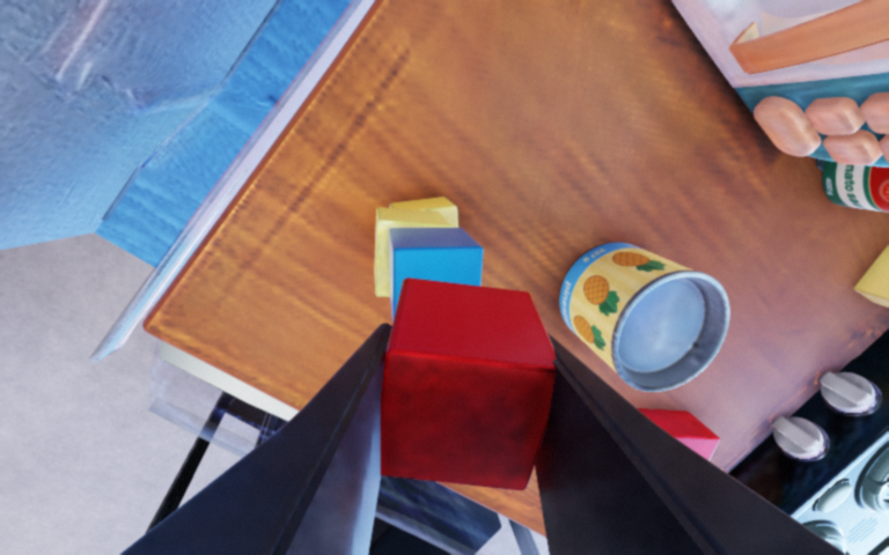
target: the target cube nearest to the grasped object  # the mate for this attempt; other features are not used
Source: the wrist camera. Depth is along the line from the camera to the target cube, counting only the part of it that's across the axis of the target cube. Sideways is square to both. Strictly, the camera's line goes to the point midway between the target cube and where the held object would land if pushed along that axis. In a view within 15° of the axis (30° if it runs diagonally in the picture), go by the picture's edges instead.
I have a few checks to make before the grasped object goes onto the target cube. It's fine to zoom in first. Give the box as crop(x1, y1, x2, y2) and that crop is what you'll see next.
crop(310, 180, 630, 500)
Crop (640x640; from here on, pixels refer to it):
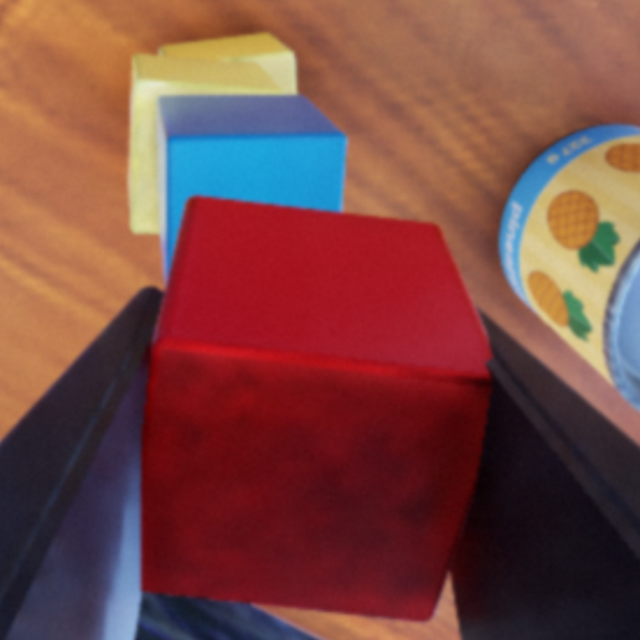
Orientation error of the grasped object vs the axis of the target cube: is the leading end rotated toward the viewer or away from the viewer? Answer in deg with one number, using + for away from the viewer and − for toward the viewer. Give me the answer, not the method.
0
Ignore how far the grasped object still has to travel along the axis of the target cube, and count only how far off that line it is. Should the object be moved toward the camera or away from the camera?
away from the camera
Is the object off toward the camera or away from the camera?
toward the camera
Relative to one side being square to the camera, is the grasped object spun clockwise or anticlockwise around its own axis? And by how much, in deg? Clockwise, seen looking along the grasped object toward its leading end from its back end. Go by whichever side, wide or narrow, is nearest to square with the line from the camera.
clockwise, 12°
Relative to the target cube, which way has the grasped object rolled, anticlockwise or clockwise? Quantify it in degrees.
clockwise, 6°
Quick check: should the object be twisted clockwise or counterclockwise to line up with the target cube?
counterclockwise
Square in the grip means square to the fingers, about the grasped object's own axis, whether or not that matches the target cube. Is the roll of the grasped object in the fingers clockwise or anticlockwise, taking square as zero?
clockwise
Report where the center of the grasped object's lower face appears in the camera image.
(296, 314)
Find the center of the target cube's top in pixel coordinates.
(256, 221)
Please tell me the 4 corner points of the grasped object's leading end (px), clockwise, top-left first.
(186, 189), (445, 222), (392, 421), (164, 395)
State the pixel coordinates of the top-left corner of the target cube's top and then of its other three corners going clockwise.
(165, 136), (348, 132), (337, 297), (168, 308)
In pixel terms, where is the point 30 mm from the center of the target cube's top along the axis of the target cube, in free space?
(297, 309)
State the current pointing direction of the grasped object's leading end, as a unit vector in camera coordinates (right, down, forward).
[0.00, -0.42, 0.91]
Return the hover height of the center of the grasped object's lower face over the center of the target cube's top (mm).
34 mm
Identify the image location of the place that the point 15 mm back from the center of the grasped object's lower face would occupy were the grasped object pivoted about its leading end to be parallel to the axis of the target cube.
(327, 383)
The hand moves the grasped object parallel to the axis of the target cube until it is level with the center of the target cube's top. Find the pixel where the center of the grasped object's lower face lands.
(250, 214)
